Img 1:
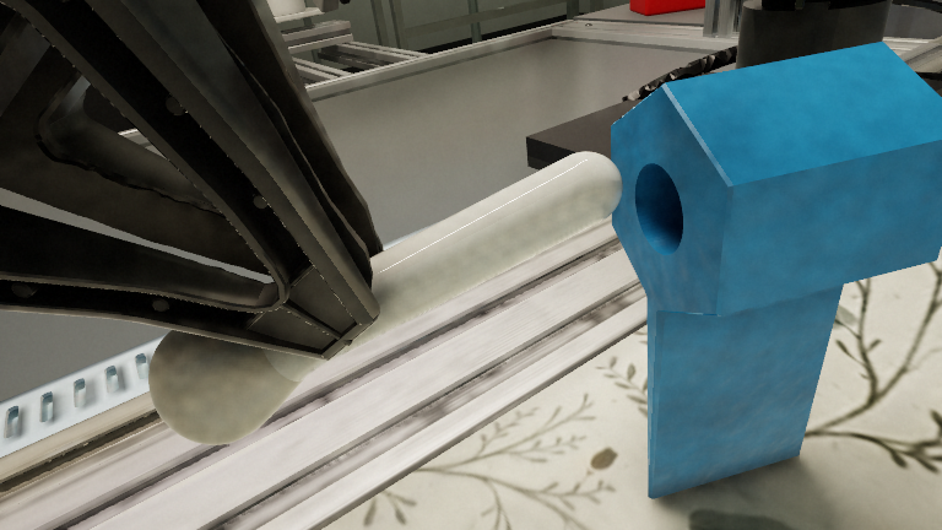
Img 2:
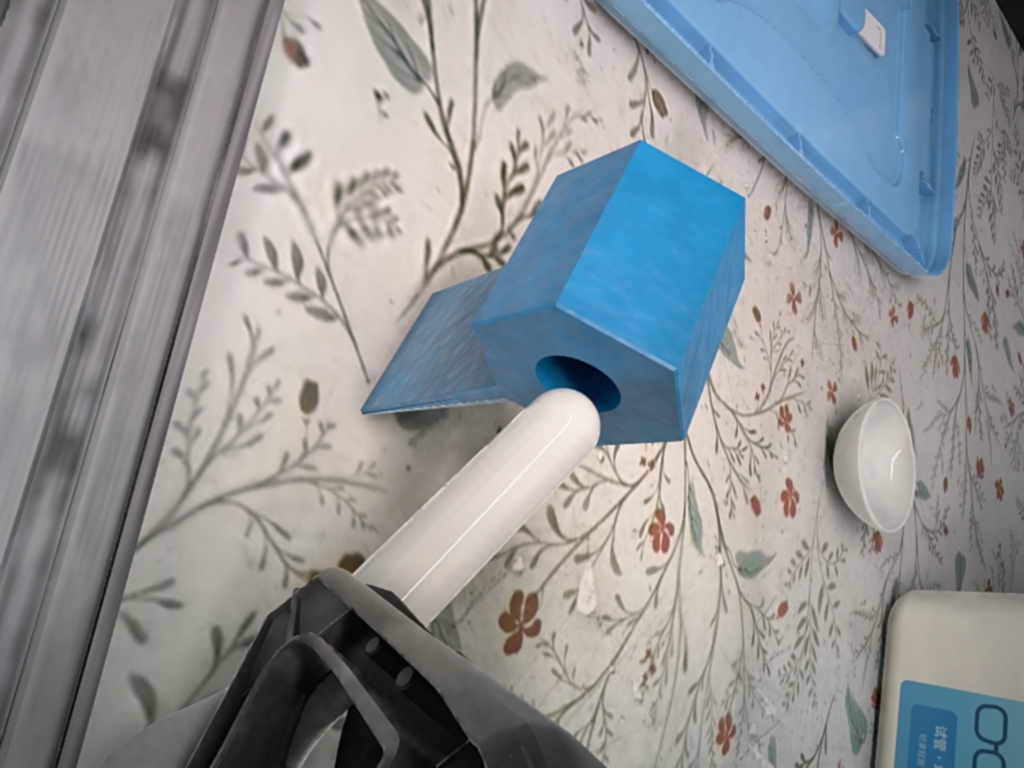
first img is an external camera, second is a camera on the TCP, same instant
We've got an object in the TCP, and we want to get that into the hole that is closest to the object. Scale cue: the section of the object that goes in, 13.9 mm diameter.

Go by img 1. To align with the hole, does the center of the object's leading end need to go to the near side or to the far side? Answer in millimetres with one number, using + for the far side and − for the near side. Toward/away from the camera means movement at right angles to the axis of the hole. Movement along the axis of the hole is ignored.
1.1
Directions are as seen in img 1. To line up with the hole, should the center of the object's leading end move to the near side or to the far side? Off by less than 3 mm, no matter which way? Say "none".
none
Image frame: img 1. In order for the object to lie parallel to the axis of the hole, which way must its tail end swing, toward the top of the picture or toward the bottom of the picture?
Up
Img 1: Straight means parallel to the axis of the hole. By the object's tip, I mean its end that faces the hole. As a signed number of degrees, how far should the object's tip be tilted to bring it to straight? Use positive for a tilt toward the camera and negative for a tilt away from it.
-17°
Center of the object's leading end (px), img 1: (618, 171)
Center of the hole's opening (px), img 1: (657, 209)
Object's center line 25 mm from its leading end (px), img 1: (495, 234)
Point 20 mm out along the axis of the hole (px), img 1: (554, 232)
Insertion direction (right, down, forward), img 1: [0.97, -0.22, 0.13]
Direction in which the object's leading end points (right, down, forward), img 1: [0.88, -0.45, -0.17]
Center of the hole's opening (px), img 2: (577, 384)
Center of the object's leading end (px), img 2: (588, 400)
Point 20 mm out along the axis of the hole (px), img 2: (535, 474)
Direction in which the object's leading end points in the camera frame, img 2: [0.70, -0.68, 0.22]
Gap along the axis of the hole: 6.4 mm
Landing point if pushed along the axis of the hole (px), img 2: (601, 371)
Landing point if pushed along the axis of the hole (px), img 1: (651, 164)
